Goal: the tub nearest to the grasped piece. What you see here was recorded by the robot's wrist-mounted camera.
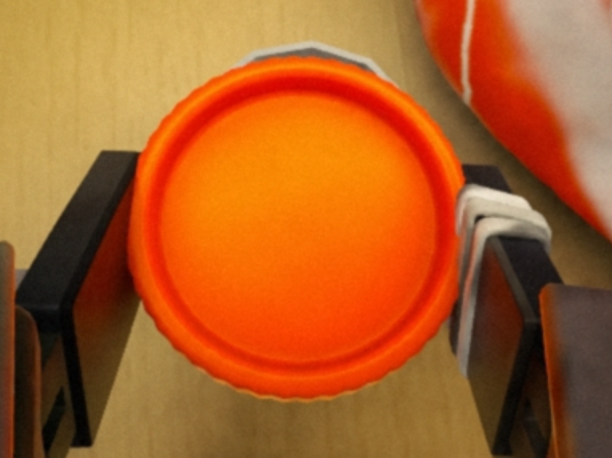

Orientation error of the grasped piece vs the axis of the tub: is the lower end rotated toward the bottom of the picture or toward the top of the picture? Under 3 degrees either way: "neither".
neither
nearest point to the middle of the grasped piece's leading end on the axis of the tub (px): (306, 124)
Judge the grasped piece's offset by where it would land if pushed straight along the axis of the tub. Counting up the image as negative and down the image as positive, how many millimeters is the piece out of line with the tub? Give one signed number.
+17.2 mm
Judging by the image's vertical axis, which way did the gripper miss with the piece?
Down
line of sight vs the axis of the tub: 18 degrees
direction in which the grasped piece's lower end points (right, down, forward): [-0.04, 0.33, 0.94]
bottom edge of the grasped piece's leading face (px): (297, 402)
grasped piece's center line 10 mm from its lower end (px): (300, 212)
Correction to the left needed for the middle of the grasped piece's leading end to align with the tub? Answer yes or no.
no
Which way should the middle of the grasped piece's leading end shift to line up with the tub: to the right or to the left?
right
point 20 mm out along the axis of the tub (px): (307, 112)
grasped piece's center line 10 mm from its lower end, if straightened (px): (299, 213)
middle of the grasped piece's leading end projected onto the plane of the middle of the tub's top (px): (298, 243)
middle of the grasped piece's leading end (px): (298, 227)
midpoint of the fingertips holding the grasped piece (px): (299, 202)
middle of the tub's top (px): (305, 151)
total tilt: 1 degree
